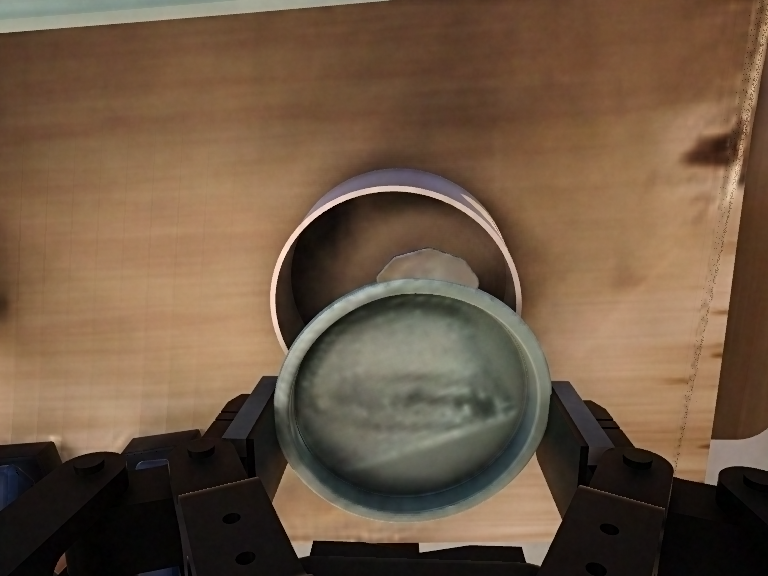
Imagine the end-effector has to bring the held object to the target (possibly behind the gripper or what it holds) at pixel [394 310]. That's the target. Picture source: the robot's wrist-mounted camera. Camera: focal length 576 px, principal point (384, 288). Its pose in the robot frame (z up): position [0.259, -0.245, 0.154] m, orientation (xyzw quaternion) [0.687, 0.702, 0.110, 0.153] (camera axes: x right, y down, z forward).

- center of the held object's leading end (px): (410, 393)
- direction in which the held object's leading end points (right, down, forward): [-0.07, -0.34, 0.94]
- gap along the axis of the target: 6.4 mm
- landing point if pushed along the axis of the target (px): (411, 380)
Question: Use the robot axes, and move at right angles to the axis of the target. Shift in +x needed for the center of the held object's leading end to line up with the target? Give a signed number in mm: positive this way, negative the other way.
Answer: -19.5
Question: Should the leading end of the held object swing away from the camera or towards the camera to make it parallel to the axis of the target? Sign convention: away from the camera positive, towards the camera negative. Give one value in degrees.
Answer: -2
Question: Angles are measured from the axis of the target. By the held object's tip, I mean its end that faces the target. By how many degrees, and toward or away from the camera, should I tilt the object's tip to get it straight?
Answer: 2 degrees, toward the camera.
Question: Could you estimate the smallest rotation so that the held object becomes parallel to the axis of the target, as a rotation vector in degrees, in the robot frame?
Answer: [7, 2, 0]
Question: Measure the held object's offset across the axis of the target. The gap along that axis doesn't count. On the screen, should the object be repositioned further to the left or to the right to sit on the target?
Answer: It should be repositioned further to the left.
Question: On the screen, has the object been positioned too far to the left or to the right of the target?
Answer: It has been positioned too far to the right.
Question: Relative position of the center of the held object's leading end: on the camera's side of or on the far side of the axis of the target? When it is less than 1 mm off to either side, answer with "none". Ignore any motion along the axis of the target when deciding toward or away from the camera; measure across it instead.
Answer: far side
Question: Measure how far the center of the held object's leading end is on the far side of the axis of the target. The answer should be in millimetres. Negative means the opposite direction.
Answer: 19.2
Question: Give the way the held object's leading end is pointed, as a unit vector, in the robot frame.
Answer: [0.03, -0.13, -0.99]
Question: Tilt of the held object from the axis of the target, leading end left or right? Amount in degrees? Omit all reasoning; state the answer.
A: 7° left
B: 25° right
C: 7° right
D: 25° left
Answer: A
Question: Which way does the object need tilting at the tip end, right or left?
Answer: Right
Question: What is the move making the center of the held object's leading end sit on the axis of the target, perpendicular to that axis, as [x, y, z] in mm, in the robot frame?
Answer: [-19.5, -4.7, 0.0]
